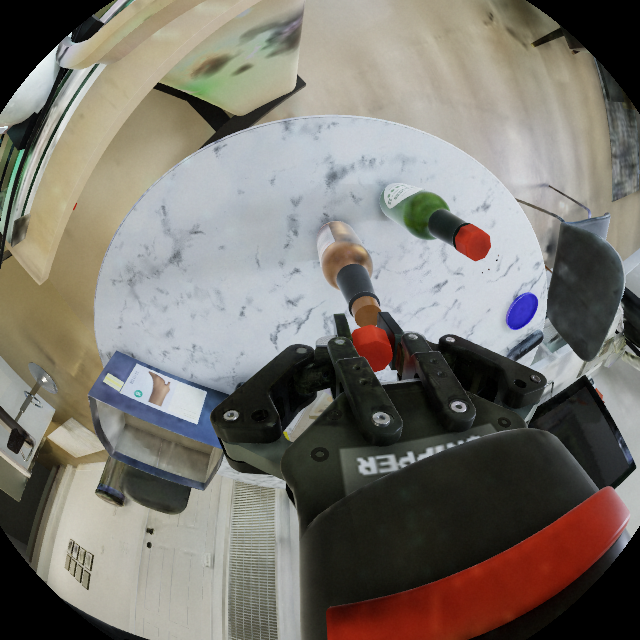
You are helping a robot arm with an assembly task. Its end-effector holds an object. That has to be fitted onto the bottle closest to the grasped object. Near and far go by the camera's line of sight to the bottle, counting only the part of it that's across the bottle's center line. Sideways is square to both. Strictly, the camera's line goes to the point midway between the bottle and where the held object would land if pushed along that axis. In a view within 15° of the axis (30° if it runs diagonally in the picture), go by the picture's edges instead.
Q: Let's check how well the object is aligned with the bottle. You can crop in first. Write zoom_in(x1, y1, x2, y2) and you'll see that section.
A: zoom_in(300, 270, 430, 400)
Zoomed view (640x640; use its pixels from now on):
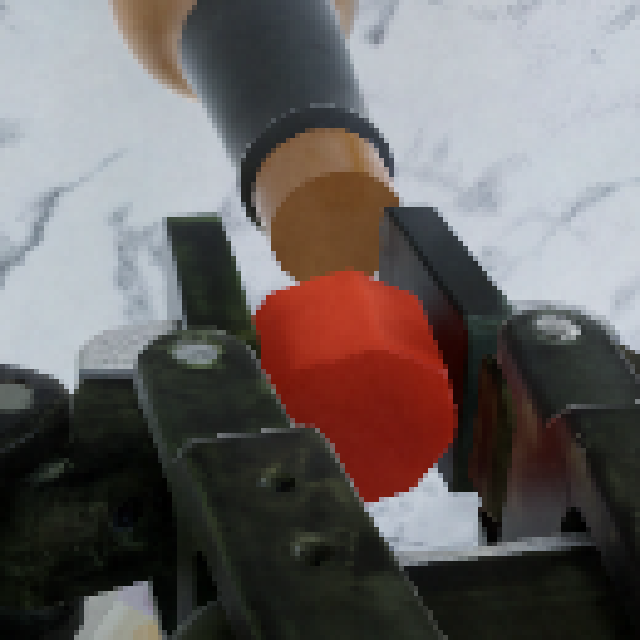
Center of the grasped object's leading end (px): (331, 358)
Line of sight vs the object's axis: 38°
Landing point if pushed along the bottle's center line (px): (277, 194)
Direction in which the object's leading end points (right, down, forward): [-0.06, -0.50, 0.86]

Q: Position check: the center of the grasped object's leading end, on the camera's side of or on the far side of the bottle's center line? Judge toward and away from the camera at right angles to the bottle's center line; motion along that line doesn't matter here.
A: Camera's side
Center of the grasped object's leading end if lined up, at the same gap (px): (400, 395)
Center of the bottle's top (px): (337, 231)
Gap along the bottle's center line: 35.8 mm
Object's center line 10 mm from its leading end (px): (349, 410)
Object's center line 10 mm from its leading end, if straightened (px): (349, 415)
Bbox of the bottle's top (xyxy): [269, 171, 406, 287]

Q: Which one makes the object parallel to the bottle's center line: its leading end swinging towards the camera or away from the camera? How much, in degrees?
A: 4° towards

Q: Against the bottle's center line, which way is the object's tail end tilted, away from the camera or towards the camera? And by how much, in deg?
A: 4° towards
